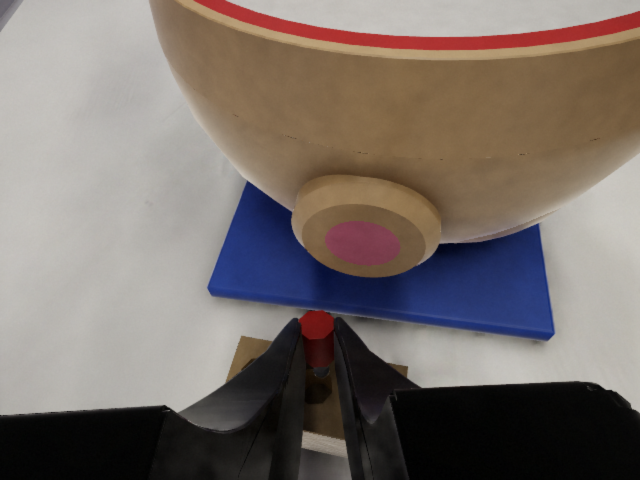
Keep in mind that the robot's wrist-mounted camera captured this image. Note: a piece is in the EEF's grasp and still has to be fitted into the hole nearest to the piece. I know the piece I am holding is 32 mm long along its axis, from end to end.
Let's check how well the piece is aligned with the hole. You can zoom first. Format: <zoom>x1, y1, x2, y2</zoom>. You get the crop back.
<zoom>270, 290, 410, 430</zoom>
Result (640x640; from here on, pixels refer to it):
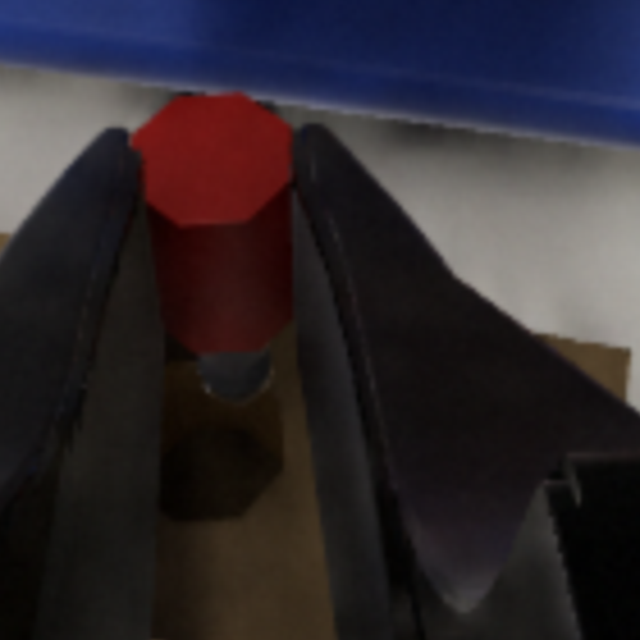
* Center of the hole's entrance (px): (203, 438)
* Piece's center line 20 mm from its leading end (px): (221, 250)
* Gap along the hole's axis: 0.8 mm
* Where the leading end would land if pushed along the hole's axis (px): (239, 397)
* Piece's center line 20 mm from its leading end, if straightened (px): (224, 306)

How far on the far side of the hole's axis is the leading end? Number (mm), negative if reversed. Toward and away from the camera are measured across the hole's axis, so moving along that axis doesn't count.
2.7

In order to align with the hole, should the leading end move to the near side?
Yes

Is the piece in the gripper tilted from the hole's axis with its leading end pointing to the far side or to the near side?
Near side

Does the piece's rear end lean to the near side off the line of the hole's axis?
No
